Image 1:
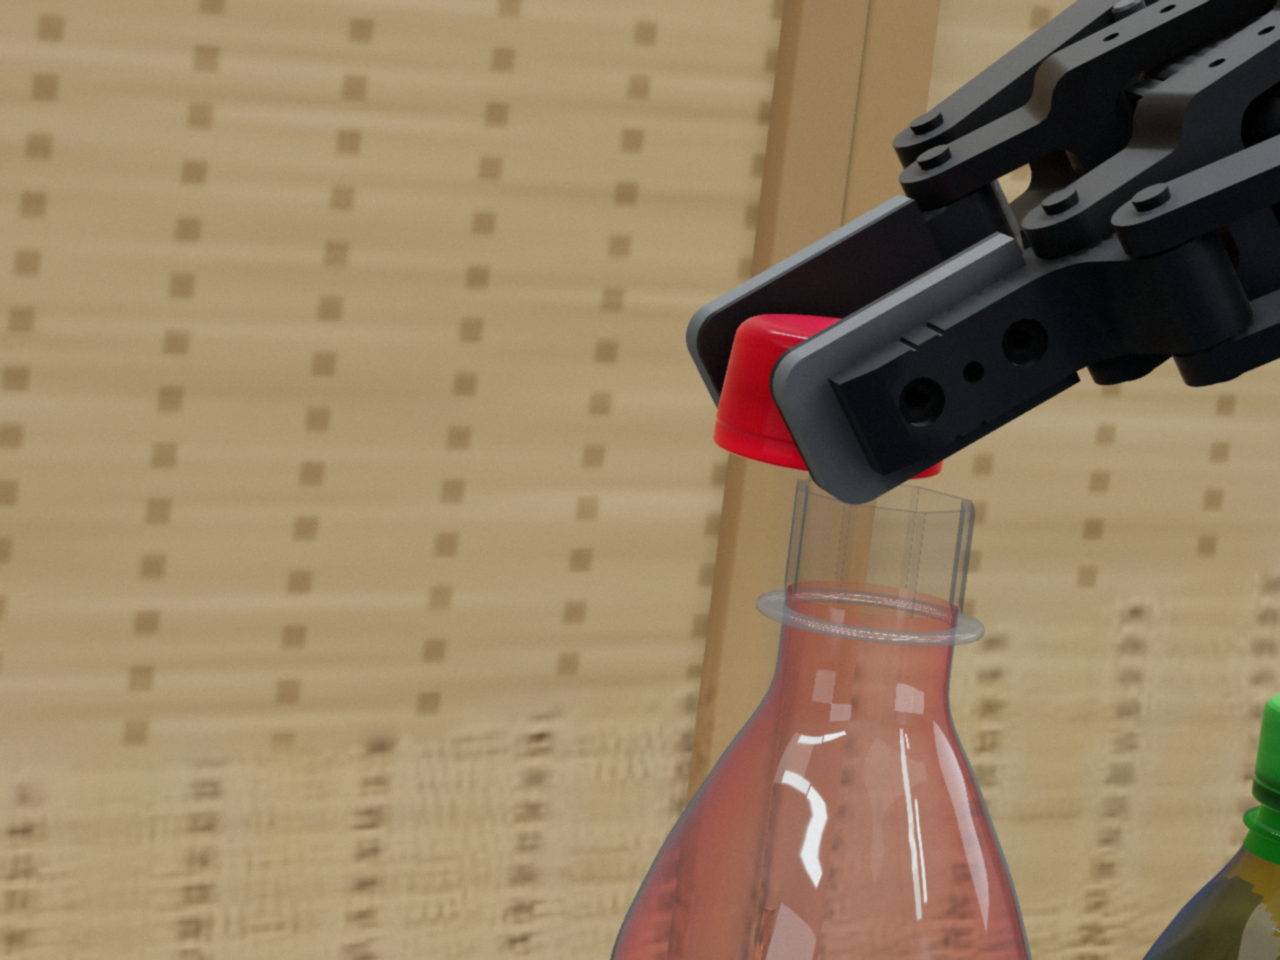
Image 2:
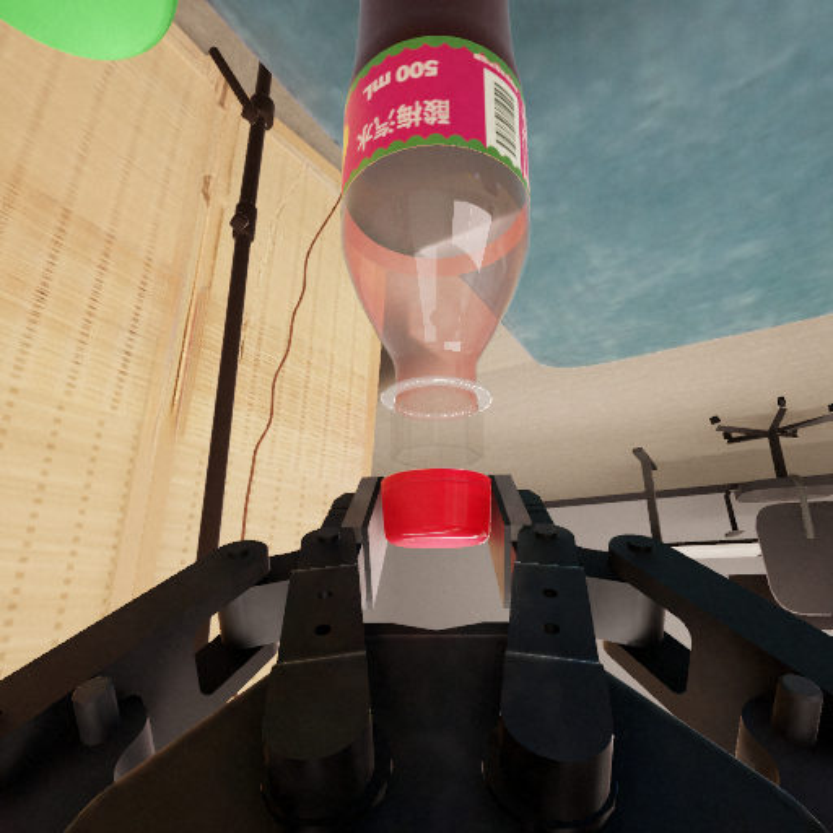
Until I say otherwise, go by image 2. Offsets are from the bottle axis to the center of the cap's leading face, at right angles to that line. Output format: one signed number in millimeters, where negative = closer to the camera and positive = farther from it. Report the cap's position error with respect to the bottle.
9.1
